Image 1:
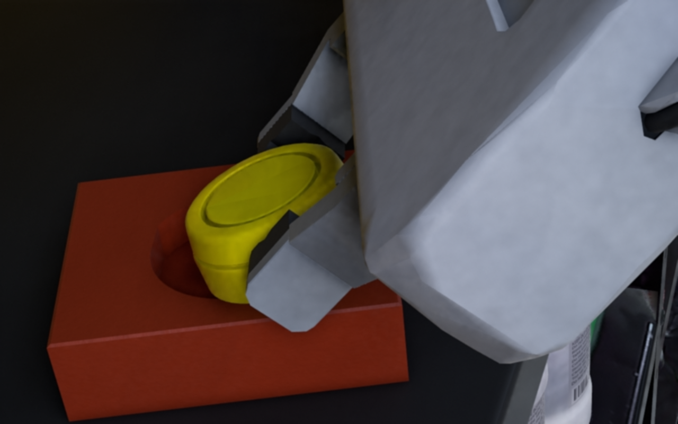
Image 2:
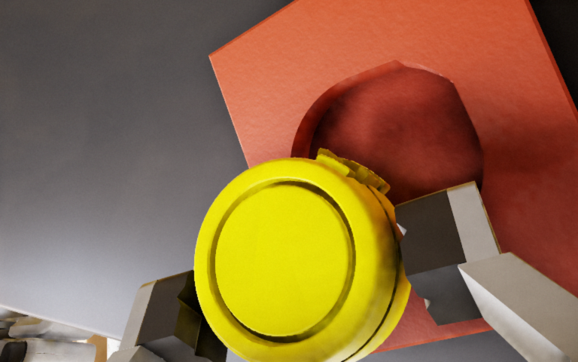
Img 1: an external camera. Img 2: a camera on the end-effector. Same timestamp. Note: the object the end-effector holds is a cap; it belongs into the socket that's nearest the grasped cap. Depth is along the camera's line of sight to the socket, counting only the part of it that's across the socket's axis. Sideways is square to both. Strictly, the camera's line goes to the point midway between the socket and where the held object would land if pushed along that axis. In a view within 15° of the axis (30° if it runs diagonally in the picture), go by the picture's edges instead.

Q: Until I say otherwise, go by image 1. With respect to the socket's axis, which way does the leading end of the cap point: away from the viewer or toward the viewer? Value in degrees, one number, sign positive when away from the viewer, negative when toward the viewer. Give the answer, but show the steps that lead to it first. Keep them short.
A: If it were straight, the cap would be seen about 54° from end-on
It's seen about 62° from end-on
Its rear end leans 62 - 54 = 8° away from the viewer, so its leading end points toward the viewer
Answer: -8
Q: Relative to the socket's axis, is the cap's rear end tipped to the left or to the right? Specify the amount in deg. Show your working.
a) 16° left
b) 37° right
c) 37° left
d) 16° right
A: Leading end at (286, 247)
10 mm back along its center line: (270, 214)
If it were straight, that would be at (281, 214)
The difference has a component of 11.1 px to the left
At about 4.14 px/mm, that's 11.1 / 4.14 = 2.7 mm
Its rear end leans asin(2.7 / 10) = 16° that way, so its leading end points to the right
Answer: a
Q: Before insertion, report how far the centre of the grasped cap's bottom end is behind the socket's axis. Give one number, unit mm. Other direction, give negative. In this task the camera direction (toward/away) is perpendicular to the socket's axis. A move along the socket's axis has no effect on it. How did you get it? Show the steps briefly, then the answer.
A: Image 1: leading end at (286, 247), socket at (232, 242)
Image 2: leading end at (316, 259), socket at (379, 165)
Let g be the gap along the axis, d the offset away from image 1's camera, and s the offset to the right in image 1
s ≈ 13.4 mm
In image 1 it looks -3.5 mm out along the axis: 0.81 g + 0.58 d - 0.01 s = -3.5
In image 2 it looks 17.1 mm out along the axis: 0.27 g - 0.92 d - 0.28 s = 17.1
Solving: g = 10.0 mm, d = -19.7 mm
Answer: -19.7
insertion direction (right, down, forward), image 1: [0.10, 0.82, 0.57]
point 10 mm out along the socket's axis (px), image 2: (366, 167)
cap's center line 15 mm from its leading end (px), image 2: (286, 253)
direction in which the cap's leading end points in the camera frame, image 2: [0.44, 0.22, 0.87]
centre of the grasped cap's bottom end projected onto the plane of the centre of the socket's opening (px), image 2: (332, 250)
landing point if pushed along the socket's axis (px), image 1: (291, 279)
